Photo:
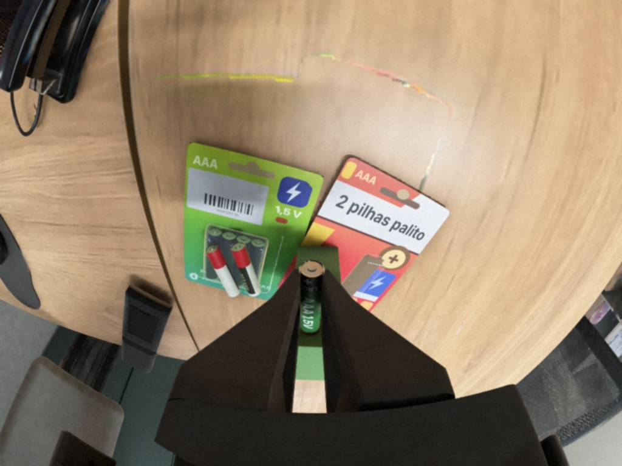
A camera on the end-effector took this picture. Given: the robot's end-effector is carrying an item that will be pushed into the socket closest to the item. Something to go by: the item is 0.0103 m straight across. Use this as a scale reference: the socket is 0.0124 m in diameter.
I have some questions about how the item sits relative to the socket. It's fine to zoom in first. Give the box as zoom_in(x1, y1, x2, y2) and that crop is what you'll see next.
zoom_in(250, 250, 350, 350)
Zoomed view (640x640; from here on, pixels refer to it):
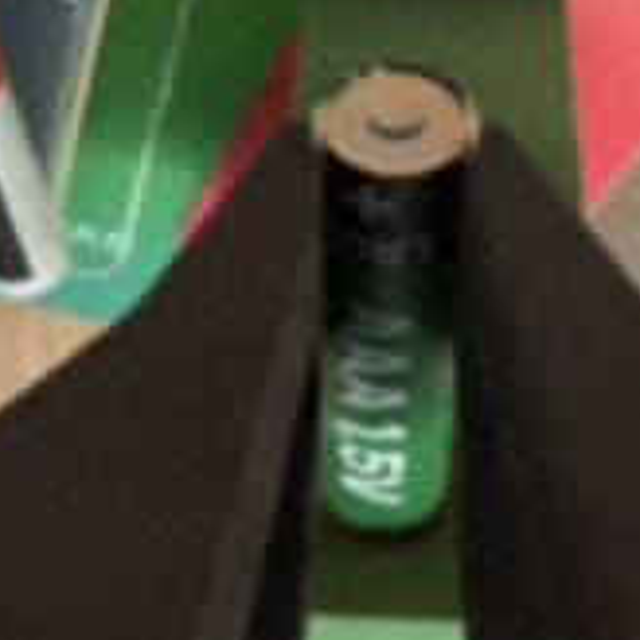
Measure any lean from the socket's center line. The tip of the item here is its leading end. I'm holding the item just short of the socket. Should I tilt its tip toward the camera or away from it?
Toward the camera.
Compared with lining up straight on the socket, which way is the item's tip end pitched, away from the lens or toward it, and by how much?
Away from the lens, 5°
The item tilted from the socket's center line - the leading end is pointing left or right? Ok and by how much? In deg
0°
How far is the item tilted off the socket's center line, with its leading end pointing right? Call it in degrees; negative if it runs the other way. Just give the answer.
0
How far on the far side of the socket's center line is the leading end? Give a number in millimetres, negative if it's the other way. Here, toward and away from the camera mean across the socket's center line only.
0.3
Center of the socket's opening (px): (386, 486)
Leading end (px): (382, 479)
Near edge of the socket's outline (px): (382, 548)
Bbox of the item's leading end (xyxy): [318, 427, 446, 533]
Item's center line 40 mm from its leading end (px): (394, 154)
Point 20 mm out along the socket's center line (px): (395, 325)
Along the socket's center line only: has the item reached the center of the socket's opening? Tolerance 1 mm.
Yes
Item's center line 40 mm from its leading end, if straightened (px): (402, 114)
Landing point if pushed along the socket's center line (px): (382, 483)
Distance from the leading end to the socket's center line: 0.5 mm
